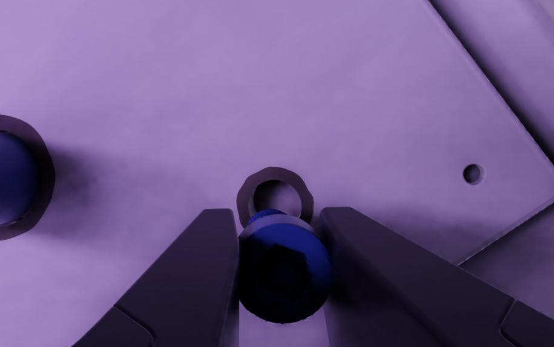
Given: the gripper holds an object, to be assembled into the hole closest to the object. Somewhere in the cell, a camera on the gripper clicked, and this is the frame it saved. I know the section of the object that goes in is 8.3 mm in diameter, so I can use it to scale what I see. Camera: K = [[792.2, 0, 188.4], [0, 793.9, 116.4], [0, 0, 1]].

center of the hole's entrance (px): (274, 206)
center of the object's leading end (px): (270, 233)
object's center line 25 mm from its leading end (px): (280, 264)
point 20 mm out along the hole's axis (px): (265, 221)
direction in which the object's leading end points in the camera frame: [0.05, -0.01, 1.00]
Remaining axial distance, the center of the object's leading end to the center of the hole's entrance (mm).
Can't tell exactly from nearly end-on: roughly 0 to 13 mm. A look from the side would settle it.
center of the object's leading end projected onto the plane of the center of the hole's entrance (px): (272, 230)
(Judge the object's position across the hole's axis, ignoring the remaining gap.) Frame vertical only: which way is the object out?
Toward the bottom
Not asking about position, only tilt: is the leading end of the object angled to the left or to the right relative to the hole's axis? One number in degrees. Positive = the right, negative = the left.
-7
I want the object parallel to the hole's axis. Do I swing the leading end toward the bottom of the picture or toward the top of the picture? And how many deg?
down, 1°
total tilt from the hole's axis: 7°
